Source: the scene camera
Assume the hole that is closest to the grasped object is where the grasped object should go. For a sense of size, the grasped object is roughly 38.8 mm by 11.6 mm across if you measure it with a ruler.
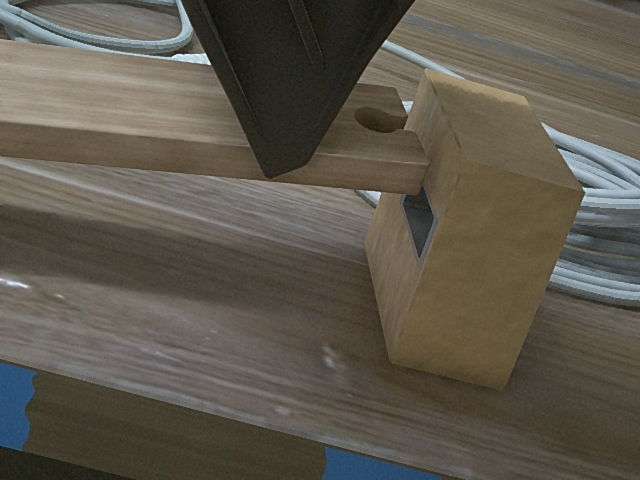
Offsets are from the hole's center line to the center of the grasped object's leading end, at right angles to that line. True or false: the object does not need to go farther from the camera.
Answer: True

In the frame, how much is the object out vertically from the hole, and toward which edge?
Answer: 18.6 mm, toward the top edge

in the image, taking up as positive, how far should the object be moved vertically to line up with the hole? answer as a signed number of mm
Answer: -18.6 mm

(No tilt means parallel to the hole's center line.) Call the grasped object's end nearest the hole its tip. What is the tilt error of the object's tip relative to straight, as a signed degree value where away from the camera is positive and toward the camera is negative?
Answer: +10°

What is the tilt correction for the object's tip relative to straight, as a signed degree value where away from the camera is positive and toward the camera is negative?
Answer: -10°

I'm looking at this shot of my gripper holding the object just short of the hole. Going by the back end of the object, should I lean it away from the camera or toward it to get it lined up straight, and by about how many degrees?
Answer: Away from the camera, 10°

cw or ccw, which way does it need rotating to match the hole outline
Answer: ccw

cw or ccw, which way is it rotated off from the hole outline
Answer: cw

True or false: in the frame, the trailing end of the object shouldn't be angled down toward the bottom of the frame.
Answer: True
